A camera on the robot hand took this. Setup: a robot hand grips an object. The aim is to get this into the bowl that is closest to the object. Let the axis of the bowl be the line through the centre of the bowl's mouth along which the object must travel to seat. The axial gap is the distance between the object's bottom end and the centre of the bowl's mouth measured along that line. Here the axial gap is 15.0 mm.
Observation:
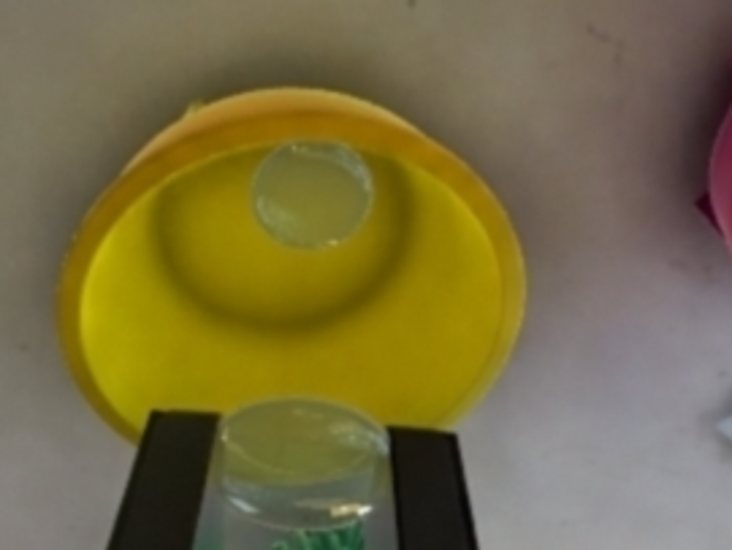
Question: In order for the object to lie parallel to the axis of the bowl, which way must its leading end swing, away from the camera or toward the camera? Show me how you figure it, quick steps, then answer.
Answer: If it were straight, the object would be seen about 49° from end-on
It's seen about 59° from end-on
Its tail end leans 59 - 49 = 10° away from the camera, so its leading end points toward the camera
Final answer: away

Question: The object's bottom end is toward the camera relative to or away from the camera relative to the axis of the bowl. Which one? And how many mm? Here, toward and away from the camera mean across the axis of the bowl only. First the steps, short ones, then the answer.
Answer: Leading end at (302, 440), bowl at (295, 335)
Gap along the axis ≈ 15.0 mm
Pushed straight in, it lands at (291, 349)
Its miss has a component of 12.8 px away from the camera
Scale that way ≈ 5.94 px/mm
Offset = 12.8 / 5.94 = 2.2 mm
Final answer: away, 2.2 mm

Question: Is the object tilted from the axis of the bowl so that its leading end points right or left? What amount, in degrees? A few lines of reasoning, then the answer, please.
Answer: Leading end at (302, 440)
10 mm back along its center line: (296, 532)
If it were straight, that would be at (311, 522)
The difference has a component of 16.1 px left
At about 10.31 px/mm, that's 16.1 / 10.31 = 1.6 mm
Its tail end leans asin(1.6 / 10) = 9° that way, so its leading end points right
Final answer: right, 9°
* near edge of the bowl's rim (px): (273, 142)
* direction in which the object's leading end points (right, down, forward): [0.06, -0.66, 0.75]
